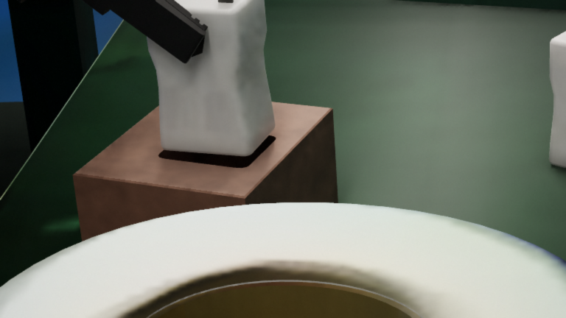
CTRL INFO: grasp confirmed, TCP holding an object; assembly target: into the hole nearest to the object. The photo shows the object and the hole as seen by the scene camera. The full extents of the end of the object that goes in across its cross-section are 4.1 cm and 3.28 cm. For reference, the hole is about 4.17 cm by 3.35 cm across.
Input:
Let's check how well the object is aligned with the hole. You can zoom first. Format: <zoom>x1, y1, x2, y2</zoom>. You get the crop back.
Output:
<zoom>130, 0, 370, 240</zoom>
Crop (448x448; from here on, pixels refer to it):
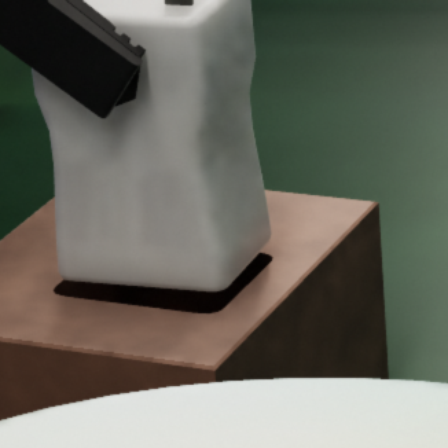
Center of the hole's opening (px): (163, 274)
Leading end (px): (166, 260)
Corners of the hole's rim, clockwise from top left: (46, 294), (114, 235), (278, 254), (216, 315)
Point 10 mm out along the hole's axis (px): (159, 233)
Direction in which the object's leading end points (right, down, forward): [0.08, 0.91, 0.41]
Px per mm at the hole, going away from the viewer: 1.8
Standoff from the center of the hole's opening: 2.7 mm
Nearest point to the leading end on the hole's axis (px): (162, 263)
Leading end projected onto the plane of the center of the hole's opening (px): (167, 271)
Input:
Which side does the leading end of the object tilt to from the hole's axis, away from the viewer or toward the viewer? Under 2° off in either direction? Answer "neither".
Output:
neither
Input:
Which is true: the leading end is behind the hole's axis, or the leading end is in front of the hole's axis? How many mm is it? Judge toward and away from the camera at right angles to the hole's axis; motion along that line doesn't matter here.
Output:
Behind, 1.4 mm
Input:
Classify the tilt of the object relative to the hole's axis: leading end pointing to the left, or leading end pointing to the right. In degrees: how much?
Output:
Right, 1°
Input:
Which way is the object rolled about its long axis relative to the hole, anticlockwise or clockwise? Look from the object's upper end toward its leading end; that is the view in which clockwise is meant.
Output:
Anticlockwise
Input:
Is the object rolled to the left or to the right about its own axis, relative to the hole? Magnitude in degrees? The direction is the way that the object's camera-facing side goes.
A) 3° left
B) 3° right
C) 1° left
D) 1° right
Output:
B
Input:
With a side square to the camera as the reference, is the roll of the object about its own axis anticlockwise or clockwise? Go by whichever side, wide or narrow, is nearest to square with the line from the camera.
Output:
Clockwise
